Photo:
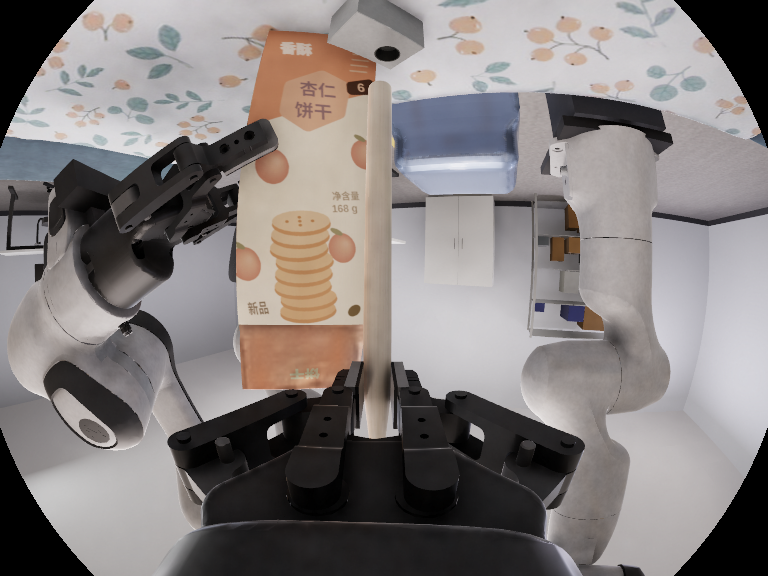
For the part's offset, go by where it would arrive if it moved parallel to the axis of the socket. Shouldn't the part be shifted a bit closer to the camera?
No
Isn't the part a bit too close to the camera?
Yes
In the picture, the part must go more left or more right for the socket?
More right
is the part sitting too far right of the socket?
no
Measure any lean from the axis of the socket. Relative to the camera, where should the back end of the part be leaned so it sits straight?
Away from the camera
